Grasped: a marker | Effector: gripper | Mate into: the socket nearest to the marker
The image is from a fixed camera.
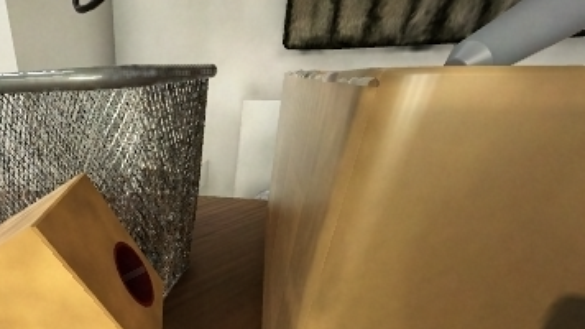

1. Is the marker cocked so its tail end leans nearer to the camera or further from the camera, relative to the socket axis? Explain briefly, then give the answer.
Leading end at (454,70)
20 mm back along its center line: (551,14)
If it were straight, that would be at (573,7)
The difference has a component of 20.6 px further from the camera
At about 6.24 px/mm, that's 20.6 / 6.24 = 3.3 mm
Its tail end leans asin(3.3 / 20) = 9° that way, so its leading end points nearer to the camera
Answer: Further
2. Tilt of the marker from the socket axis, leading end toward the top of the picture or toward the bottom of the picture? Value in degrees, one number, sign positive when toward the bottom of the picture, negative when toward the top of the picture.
3
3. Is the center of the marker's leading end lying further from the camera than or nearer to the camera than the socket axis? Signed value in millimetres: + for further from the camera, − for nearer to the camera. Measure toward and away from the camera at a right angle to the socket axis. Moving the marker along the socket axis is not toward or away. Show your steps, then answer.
Leading end at (454,70), socket at (135,273)
Gap along the axis ≈ 79.9 mm
Pushed straight in, it lands at (123,248)
Its miss has a component of 1.3 px further from the camera
Scale that way ≈ 1.45 px/mm
Offset = 1.3 / 1.45 = 0.9 mm
Answer: 0.9
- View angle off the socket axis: 68 degrees
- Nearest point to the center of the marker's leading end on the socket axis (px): (475,101)
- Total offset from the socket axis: 7.3 mm
